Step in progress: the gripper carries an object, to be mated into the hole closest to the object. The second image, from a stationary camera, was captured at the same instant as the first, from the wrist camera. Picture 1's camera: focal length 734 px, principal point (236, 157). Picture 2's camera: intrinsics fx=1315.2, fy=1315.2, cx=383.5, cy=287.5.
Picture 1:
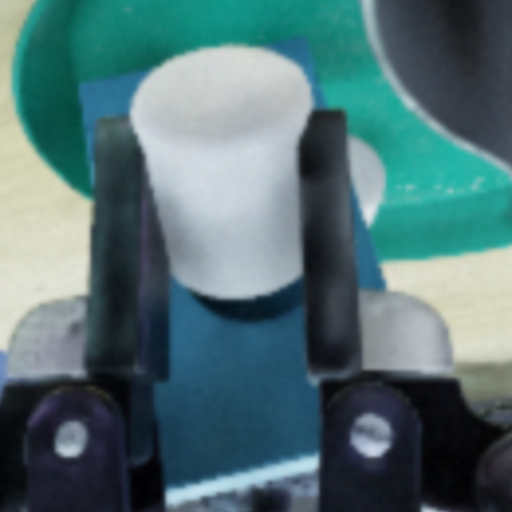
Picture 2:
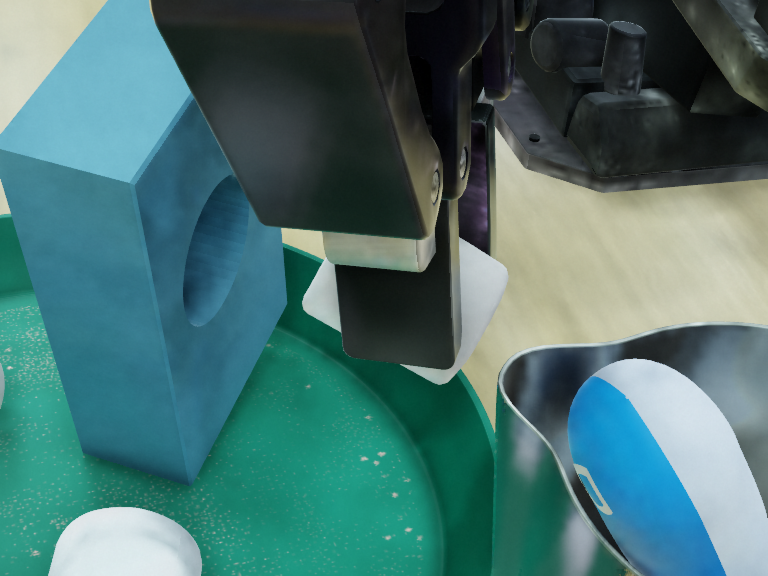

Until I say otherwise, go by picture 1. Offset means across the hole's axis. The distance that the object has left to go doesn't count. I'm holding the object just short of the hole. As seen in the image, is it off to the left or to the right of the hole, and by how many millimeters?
To the left, 1.8 mm

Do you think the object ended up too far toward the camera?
Yes

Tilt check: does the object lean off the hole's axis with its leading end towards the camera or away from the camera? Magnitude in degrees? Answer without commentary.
22 degrees towards

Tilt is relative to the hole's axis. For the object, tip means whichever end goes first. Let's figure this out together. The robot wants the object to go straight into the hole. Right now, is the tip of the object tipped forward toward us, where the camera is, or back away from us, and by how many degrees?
Forward toward us, 22 degrees.
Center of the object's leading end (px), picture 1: (241, 241)
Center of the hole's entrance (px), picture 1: (251, 247)
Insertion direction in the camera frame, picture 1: [0.06, 0.47, 0.88]
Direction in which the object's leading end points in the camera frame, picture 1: [0.10, 0.76, 0.64]
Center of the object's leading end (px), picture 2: (333, 245)
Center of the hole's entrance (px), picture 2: (217, 250)
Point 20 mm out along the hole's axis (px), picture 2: (310, 275)
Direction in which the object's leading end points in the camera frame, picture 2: [-0.86, -0.50, -0.06]
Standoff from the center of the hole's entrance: 24.2 mm
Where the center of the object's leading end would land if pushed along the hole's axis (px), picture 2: (219, 215)
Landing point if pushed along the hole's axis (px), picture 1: (247, 285)

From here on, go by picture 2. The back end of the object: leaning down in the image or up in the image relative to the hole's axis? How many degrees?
15 degrees down
